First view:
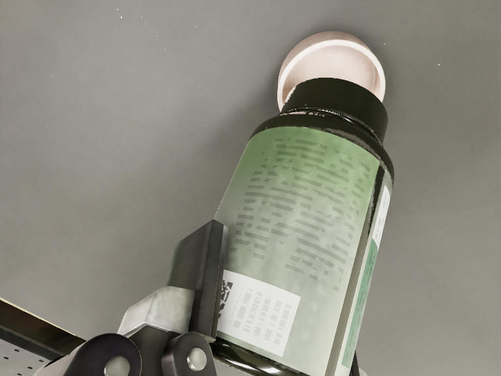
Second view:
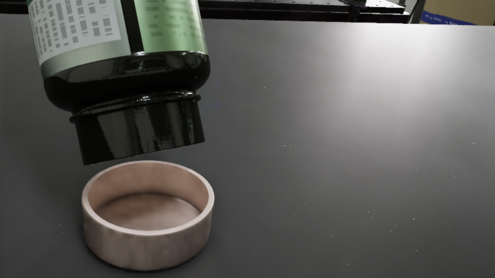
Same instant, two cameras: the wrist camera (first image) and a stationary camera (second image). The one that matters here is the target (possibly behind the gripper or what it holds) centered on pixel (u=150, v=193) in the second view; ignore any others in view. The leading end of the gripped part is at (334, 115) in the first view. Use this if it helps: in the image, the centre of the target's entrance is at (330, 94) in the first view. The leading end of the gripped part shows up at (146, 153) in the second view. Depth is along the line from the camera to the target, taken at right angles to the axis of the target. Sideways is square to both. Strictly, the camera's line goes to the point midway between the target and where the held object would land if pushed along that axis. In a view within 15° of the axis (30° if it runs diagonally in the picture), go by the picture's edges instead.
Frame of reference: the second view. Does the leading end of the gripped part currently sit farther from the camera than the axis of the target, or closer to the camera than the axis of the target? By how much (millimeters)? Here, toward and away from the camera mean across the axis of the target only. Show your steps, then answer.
The second view: leading end at (146, 153), target at (150, 193)
The first view: leading end at (334, 115), target at (330, 94)
Let g be the gap along the axis, d the offset away from the second view's camera, and s the offset to the right in the second view
s ≈ -1.8 mm
In the second view it looks 16.0 mm out along the axis: 0.82 g + 0.57 d = 16.0
In the first view it looks -0.8 mm across the axis (right is positive): -0.99 d - 0.13 s = -0.8
Solving: g = 18.8 mm, d = 1.0 mm
=> 1.0 mm farther

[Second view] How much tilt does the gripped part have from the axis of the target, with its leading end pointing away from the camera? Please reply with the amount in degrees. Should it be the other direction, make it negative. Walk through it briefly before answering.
If it were straight, the gripped part would be seen about 60° from end-on
It's seen about 89° from end-on
Its rear end leans 89 - 60 = 29° farther from the camera, so its leading end points closer to the camera
=> -29

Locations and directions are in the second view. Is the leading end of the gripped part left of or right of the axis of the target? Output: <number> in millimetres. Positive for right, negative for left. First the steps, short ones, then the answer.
Leading end at (146, 153), target at (150, 193)
Gap along the axis ≈ 18.7 mm
Pushed straight in, it lands at (145, 192)
Its miss has a component of 4.5 px left
Scale that way ≈ 2.46 px/mm
Offset = 4.5 / 2.46 = 1.8 mm
=> -1.8
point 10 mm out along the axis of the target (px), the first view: (332, 103)
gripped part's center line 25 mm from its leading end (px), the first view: (319, 159)
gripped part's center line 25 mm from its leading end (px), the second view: (133, 91)
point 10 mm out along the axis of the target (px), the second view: (150, 173)
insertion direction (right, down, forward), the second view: [-0.11, 0.88, 0.46]
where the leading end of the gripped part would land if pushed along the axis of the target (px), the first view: (329, 98)
